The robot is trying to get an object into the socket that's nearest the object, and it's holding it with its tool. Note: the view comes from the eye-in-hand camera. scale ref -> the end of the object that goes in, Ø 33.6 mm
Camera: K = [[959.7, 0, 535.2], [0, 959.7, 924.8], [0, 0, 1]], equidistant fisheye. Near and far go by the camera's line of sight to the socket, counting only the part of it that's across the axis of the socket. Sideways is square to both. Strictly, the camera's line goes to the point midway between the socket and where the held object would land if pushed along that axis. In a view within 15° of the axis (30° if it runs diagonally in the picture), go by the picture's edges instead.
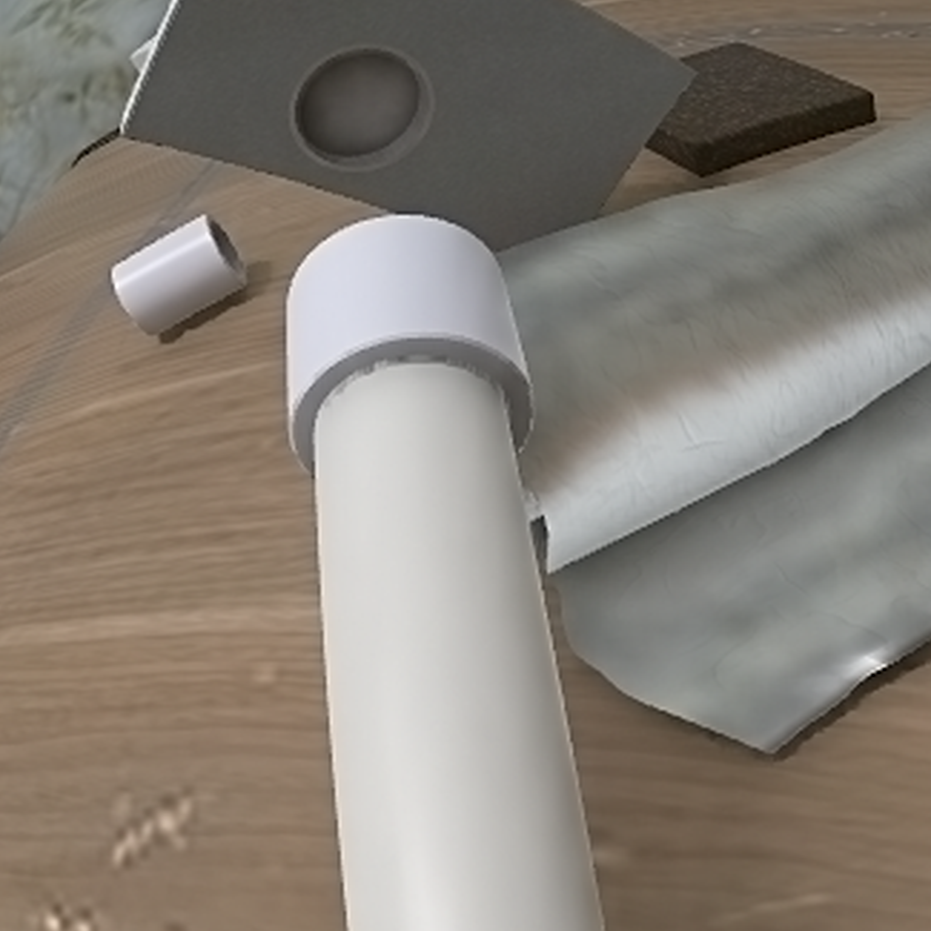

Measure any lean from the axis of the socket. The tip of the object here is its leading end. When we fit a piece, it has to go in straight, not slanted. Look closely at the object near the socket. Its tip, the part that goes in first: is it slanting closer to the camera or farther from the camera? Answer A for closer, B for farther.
A

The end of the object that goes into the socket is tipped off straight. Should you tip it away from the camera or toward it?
away

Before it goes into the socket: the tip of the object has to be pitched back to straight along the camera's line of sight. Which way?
Away from the lens

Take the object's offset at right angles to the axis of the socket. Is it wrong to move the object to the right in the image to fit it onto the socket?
No

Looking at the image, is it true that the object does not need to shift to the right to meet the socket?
No

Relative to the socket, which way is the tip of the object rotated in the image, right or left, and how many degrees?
Right, 12 degrees

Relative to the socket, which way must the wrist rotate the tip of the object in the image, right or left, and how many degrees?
Left, 12 degrees

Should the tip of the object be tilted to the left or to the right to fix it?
The tip should be tilted to the left.
